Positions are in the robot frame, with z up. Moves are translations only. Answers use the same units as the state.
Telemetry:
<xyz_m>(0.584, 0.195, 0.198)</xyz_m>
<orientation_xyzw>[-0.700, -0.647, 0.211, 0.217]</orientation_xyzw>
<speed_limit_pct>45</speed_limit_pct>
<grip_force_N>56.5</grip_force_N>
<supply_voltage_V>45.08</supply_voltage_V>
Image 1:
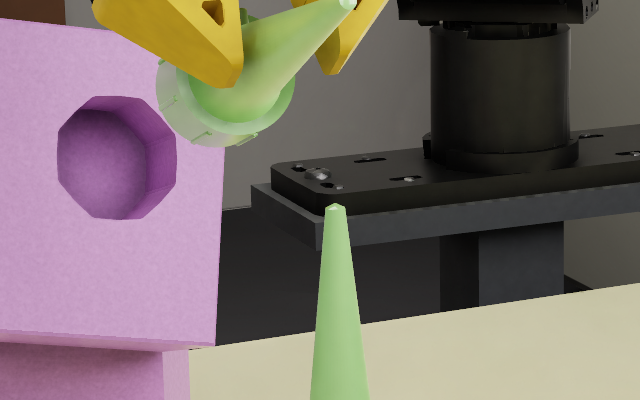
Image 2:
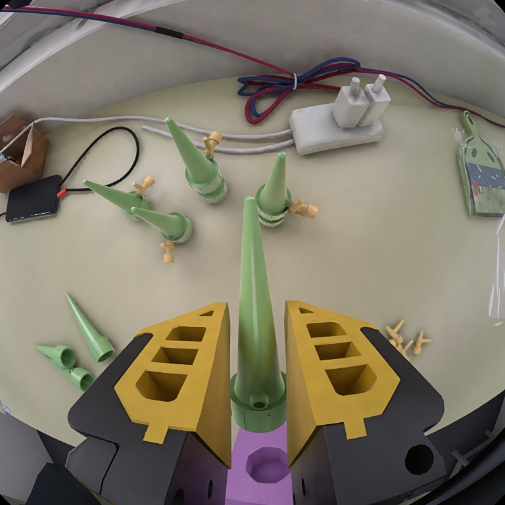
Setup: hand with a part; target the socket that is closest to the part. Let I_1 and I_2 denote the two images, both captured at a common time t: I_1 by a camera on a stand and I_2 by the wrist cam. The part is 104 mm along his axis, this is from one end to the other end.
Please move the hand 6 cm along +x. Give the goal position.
(0.644, 0.195, 0.198)
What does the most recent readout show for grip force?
56.5 N
